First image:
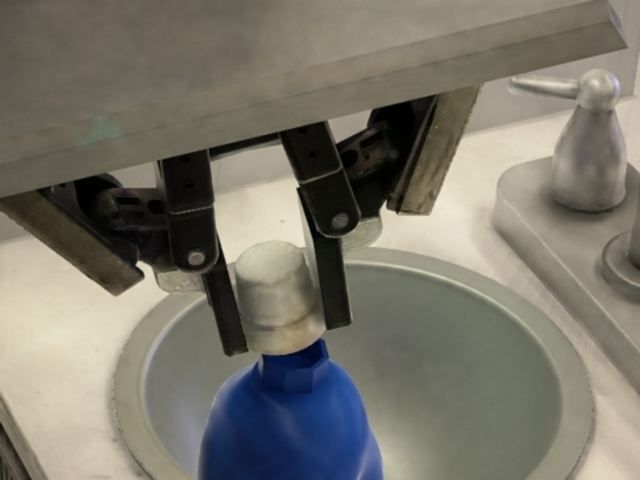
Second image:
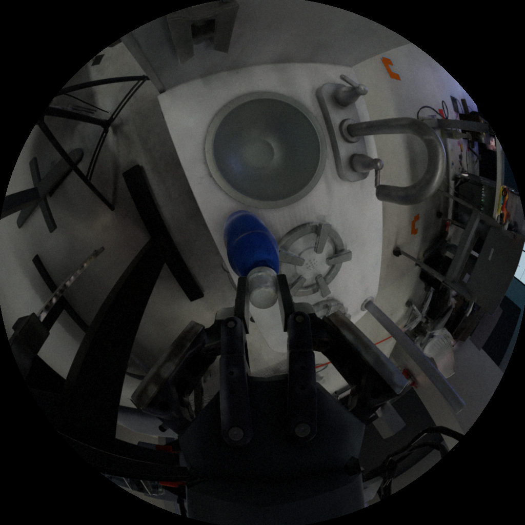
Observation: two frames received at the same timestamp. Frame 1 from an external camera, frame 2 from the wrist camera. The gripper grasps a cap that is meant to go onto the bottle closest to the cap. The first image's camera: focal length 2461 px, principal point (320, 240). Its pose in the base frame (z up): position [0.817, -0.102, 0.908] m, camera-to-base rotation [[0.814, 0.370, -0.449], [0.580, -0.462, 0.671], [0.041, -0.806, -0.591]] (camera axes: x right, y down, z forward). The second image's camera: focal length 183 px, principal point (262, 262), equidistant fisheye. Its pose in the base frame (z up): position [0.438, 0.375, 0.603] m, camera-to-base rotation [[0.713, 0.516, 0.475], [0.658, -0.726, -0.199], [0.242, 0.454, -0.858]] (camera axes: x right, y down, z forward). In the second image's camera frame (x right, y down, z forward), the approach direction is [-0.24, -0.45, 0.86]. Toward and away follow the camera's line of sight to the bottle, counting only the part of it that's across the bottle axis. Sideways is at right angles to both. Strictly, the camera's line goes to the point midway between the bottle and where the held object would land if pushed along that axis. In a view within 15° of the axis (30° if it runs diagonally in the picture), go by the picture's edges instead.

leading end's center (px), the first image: (283, 327)
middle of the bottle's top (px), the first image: (293, 350)
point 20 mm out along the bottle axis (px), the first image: (296, 293)
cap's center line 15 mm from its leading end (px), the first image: (274, 285)
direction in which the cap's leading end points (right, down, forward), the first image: [0.15, 0.78, 0.60]
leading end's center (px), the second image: (262, 280)
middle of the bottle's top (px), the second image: (263, 274)
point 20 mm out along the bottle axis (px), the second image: (270, 288)
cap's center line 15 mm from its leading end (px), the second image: (263, 291)
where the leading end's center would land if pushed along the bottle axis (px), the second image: (259, 274)
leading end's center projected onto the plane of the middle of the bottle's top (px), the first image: (282, 350)
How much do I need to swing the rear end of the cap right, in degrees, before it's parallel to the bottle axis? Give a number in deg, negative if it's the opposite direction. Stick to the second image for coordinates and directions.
11
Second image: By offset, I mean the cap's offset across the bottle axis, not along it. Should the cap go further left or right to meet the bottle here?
right
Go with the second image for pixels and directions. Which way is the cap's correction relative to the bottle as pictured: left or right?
Right
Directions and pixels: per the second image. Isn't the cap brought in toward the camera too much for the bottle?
Yes
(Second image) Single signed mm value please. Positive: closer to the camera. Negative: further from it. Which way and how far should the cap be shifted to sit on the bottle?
-1.5
